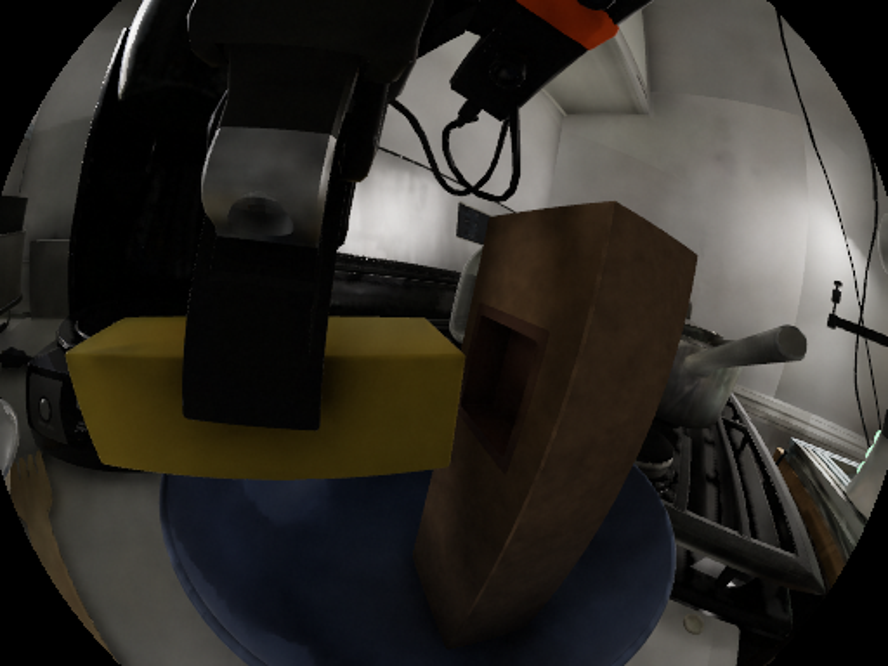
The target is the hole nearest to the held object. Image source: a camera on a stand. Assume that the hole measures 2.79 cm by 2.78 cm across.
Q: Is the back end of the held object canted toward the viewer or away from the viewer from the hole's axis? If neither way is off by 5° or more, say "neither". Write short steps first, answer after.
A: If it were straight, the held object would be seen about 70° from end-on
It's seen about 71° from end-on
Its back end leans 71 - 70 = 1° away from the viewer, so its leading end points toward the viewer
So: neither
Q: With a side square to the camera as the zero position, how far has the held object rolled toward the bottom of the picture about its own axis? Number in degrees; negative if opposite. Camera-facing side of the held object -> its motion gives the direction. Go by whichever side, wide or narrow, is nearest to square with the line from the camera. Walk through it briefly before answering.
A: Across its leading end, its midline runs from [431, 434] to [443, 332]
Square to the camera, that would run from [440, 444] to [433, 331]
So it's rolled about 28° toward the bottom of the picture
So: 28
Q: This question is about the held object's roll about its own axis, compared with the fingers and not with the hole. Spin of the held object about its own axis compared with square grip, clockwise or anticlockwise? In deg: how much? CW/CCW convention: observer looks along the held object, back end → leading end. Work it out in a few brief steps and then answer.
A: Across its leading end, its midline runs from [431, 434] to [443, 332]
Square in the fingers, that would run from [437, 441] to [436, 330]
So it's rolled about 18° clockwise
So: clockwise, 18°
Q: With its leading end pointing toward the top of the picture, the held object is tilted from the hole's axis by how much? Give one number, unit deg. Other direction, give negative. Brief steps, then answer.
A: Leading end at [436, 387]
50 mm back along its center line: [213, 391]
If it were straight, that would be at [213, 363]
The difference has a component of 28.1 px toward the bottom of the picture
At about 4.74 px/mm, that's 28.1 / 4.74 = 5.9 mm
Its back end leans asin(5.9 / 50) = 7° that way, so its leading end points toward the top of the picture
So: 7
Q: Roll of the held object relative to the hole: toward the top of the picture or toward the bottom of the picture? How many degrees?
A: down, 3°
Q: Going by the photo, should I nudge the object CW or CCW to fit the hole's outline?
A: Nudge it 3° CCW.
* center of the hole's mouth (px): [492, 380]
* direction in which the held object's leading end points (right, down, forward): [0.94, 0.00, 0.35]
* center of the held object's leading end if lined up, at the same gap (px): [436, 376]
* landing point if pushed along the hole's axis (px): [493, 390]
